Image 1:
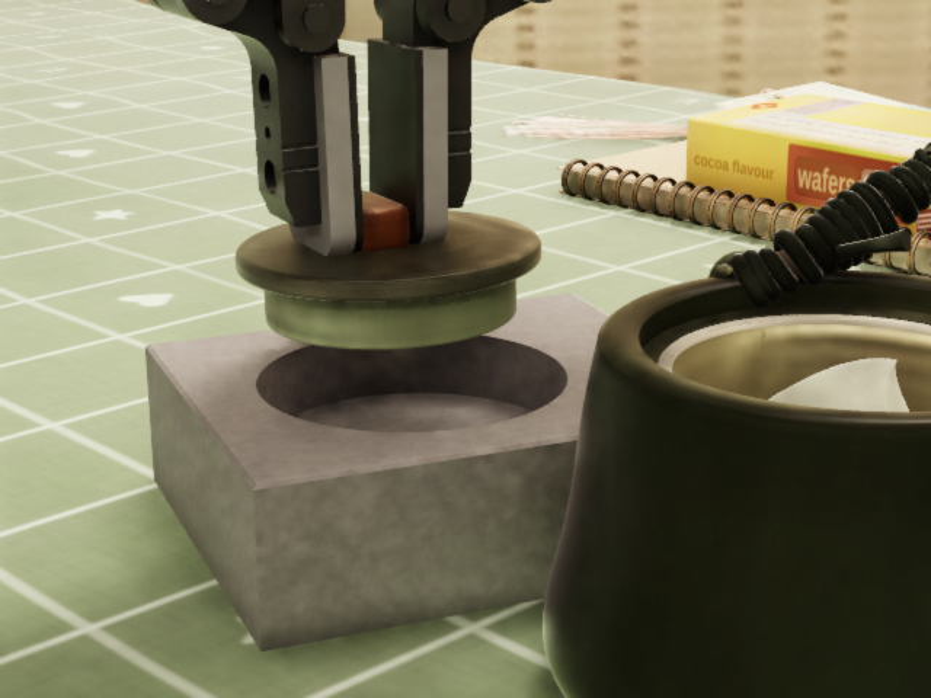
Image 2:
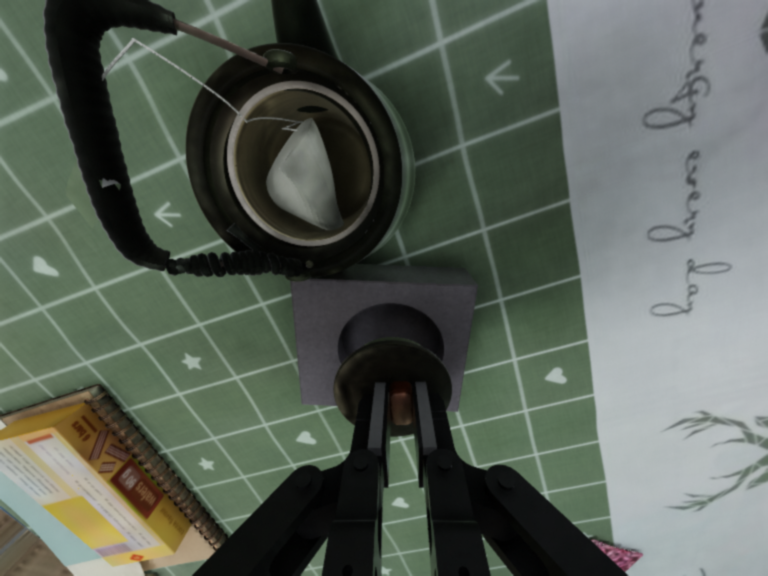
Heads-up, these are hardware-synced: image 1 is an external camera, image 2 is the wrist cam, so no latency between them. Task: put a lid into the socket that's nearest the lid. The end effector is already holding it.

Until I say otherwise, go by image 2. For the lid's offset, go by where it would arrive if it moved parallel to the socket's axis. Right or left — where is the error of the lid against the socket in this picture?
Right
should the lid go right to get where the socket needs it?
no
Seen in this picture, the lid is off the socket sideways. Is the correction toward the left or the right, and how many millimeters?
Toward the left, 1.1 mm
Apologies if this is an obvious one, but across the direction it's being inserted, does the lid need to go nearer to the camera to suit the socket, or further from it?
nearer
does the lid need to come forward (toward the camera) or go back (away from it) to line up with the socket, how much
forward, 7.8 mm
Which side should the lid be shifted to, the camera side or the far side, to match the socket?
The camera side, 7.8 mm.
